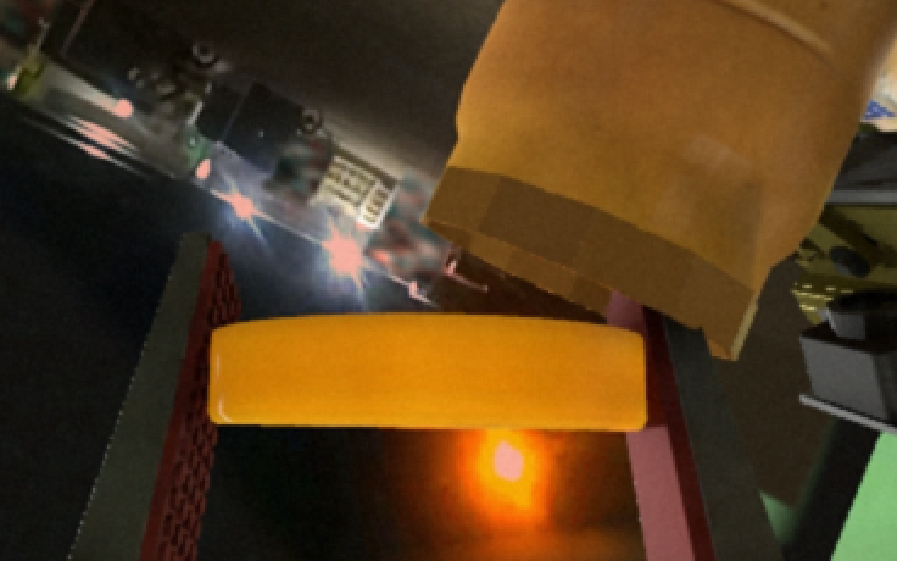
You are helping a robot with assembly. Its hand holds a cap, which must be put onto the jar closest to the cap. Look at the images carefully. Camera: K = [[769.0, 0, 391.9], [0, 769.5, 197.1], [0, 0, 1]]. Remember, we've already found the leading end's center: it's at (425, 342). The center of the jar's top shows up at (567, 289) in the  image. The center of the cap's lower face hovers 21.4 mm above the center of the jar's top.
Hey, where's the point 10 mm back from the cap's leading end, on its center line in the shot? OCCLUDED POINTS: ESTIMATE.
(424, 399)

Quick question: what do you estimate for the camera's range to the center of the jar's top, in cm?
16.3 cm

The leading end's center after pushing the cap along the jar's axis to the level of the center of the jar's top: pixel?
(474, 235)

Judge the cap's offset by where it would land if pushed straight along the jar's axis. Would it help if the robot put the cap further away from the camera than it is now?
Yes

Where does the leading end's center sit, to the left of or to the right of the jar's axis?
left

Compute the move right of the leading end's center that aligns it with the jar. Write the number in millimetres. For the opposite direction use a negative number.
+20.2

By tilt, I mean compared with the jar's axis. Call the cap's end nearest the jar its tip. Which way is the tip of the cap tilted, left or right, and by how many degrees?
Left, 25 degrees

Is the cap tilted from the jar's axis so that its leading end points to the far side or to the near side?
far side

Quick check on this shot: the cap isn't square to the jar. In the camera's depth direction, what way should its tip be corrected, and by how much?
Toward the camera, 7°
